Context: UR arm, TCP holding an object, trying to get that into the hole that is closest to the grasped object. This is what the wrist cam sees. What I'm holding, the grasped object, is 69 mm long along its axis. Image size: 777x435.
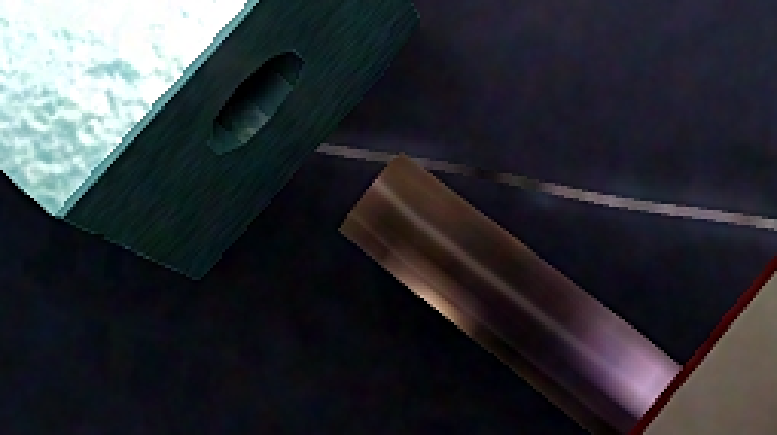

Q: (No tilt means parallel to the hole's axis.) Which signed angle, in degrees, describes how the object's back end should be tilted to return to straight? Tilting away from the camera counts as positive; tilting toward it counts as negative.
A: -9°

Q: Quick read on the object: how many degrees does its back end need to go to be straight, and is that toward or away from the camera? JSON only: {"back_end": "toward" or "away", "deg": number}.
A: {"back_end": "toward", "deg": 9}

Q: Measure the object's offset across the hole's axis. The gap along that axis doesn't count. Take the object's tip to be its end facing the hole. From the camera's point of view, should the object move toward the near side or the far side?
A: Toward the near side.
